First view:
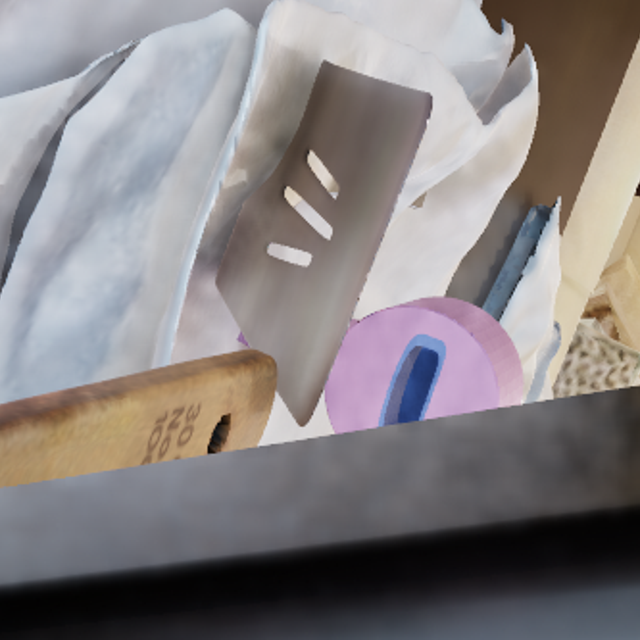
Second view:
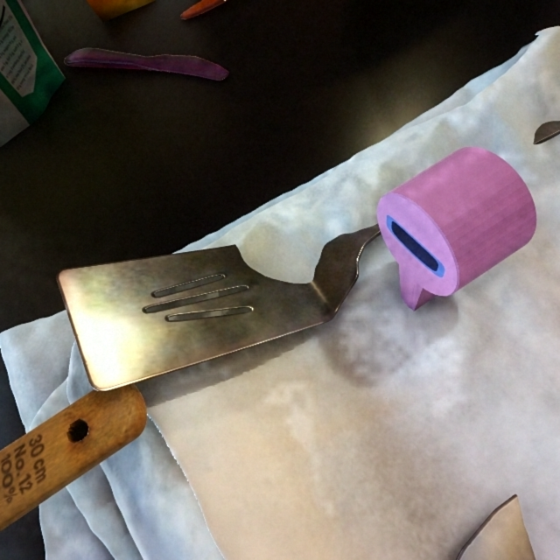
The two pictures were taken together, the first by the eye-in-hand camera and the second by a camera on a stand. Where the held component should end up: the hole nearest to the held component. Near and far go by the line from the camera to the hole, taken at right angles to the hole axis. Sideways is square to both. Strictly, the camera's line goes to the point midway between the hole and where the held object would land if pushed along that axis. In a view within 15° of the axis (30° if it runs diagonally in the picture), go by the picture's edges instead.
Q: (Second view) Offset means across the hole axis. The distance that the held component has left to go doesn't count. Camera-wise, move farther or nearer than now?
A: Nearer

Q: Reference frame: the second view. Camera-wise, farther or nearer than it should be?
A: Farther

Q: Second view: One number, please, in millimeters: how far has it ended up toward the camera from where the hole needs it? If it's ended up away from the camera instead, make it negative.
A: -8 mm

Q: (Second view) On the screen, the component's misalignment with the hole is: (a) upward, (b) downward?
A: (a) upward

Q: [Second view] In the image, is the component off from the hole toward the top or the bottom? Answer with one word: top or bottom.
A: top

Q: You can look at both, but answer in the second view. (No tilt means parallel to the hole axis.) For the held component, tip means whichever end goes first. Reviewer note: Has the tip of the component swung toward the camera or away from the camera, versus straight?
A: The tip has swung 2° toward the camera.

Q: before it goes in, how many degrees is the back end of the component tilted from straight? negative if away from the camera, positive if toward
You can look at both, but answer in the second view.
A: -2°

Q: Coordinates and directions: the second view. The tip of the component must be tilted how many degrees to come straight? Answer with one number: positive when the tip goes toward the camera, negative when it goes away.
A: -2°
